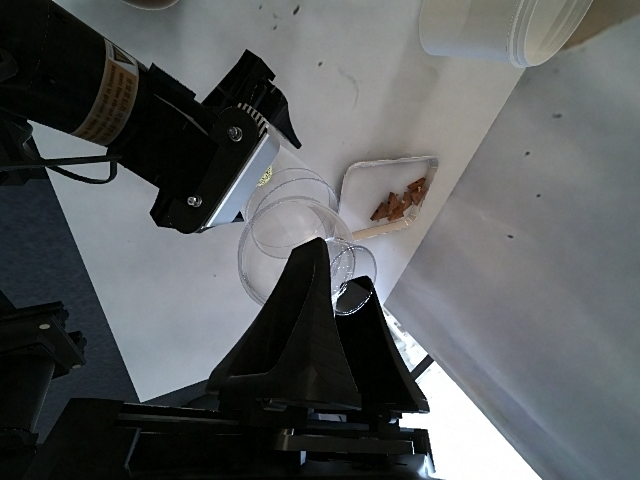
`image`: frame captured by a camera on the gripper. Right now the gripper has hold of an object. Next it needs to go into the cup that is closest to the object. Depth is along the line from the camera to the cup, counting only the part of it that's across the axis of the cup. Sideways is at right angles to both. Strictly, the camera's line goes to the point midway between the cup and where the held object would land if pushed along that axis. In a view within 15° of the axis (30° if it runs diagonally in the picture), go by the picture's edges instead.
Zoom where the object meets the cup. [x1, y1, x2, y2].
[150, 160, 400, 410]
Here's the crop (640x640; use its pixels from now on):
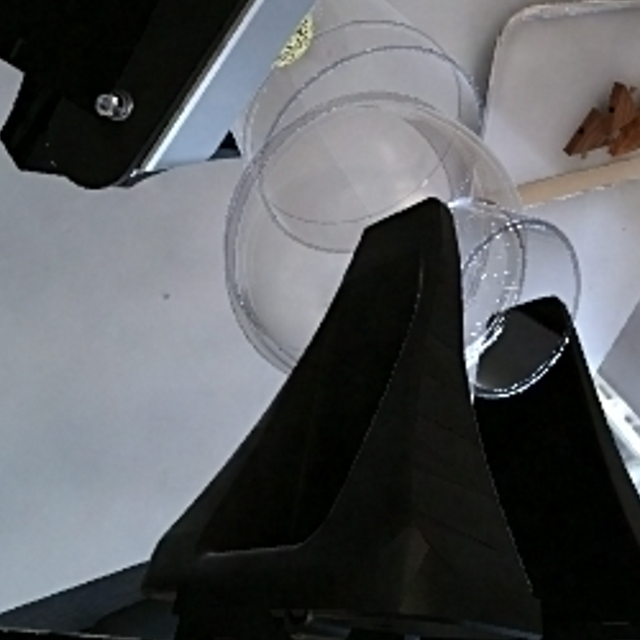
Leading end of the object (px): [352, 232]
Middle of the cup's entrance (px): [381, 160]
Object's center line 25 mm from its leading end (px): [395, 252]
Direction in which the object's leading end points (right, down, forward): [-0.58, -0.18, 0.79]
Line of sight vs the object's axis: 31 degrees
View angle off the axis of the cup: 42 degrees
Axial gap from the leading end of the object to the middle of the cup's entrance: 27.2 mm
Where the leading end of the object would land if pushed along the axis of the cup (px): [323, 183]
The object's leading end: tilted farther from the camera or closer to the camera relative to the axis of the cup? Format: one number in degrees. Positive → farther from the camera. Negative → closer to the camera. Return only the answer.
18
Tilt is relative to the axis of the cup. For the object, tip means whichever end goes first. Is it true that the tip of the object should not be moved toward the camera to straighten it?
No
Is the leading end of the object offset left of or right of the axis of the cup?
Left
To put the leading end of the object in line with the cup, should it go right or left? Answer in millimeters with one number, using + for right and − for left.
20.9
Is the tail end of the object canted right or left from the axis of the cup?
Right
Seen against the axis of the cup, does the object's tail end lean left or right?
Right
